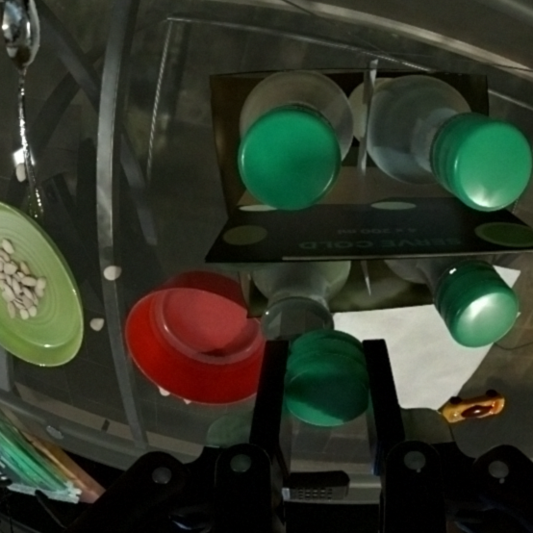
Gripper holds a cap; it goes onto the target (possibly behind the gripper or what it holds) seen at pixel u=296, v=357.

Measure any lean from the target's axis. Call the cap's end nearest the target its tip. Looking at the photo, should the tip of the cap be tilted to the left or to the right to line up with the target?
To the left.

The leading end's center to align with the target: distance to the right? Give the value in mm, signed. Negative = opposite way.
-9.6

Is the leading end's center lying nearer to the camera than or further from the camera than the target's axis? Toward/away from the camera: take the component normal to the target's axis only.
nearer

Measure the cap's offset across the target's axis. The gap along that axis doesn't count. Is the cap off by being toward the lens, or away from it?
Toward the lens, 1.6 mm.

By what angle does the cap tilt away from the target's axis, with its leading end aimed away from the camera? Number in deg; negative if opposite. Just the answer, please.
4

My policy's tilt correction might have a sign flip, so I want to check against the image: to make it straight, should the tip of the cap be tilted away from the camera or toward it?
The tip should be tilted toward the camera.

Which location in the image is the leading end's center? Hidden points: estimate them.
(327, 361)

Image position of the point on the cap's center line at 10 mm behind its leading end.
(327, 383)

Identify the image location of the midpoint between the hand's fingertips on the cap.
(327, 359)

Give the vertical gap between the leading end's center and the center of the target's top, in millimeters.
4.4

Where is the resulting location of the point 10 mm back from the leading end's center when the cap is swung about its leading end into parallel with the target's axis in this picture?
(329, 385)
